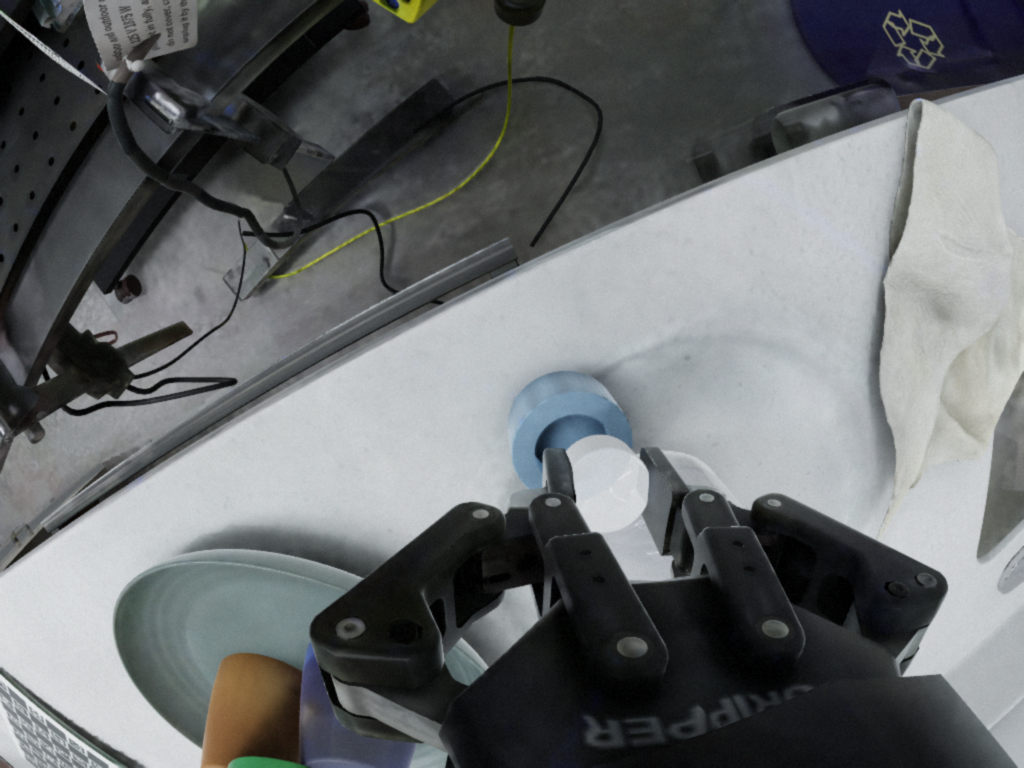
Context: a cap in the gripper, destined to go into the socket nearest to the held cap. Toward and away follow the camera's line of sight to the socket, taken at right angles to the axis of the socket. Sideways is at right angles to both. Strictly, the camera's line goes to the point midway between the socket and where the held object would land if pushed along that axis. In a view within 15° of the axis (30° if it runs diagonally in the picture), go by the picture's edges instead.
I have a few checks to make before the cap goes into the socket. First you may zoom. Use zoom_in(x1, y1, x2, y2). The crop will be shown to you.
zoom_in(520, 350, 730, 560)
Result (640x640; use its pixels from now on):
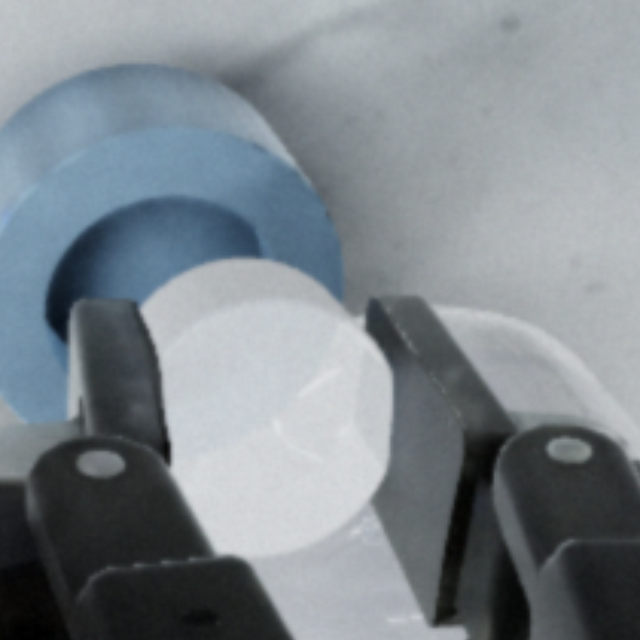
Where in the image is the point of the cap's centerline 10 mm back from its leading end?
[253, 408]
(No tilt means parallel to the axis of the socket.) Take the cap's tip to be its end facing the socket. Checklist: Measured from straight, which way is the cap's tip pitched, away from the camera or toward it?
The tip is pitched 12° away from the camera.
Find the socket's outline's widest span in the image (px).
241
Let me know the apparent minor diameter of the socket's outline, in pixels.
209
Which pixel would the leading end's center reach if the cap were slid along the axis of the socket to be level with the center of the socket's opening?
[204, 308]
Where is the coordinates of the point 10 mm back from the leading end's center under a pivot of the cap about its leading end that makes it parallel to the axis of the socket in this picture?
[258, 425]
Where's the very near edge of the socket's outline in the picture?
[120, 207]
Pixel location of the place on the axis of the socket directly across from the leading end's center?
[193, 380]
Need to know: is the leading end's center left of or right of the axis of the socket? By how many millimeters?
4.7 mm right
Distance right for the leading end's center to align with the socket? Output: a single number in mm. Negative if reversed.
-4.7
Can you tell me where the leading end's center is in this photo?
[238, 381]
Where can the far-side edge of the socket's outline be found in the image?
[204, 399]
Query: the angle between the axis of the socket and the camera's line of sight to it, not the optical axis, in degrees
29
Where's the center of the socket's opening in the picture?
[164, 307]
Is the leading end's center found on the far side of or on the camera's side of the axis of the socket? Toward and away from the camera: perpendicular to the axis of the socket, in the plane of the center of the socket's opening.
far side
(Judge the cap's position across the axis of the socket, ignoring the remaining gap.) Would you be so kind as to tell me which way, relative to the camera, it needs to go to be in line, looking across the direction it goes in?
Toward the camera
